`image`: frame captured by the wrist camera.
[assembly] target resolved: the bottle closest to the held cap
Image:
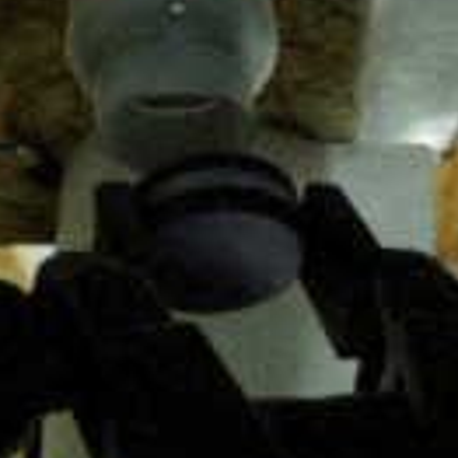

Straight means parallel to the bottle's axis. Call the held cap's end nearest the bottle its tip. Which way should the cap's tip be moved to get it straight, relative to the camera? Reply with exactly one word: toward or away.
toward
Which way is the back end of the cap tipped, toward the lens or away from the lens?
Toward the lens
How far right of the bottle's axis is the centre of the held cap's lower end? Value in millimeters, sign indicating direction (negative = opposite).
+7.2
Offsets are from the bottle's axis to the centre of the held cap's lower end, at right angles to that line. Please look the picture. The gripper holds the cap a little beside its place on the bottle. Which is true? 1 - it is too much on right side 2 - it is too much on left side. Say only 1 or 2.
1
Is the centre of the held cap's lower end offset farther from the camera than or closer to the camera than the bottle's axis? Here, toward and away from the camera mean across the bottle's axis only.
Farther
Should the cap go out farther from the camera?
No
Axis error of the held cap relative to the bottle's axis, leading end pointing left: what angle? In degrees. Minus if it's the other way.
+4
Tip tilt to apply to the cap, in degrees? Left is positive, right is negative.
-4°
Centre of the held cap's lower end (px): (210,213)
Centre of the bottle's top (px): (174,136)
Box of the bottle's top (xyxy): [93, 85, 255, 179]
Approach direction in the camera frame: [0.04, -0.88, 0.47]
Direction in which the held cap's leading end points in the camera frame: [0.01, -0.77, 0.64]
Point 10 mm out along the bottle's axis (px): (175,174)
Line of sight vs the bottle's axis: 56°
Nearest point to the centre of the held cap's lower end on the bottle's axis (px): (176,192)
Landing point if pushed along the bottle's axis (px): (207,158)
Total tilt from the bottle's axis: 11°
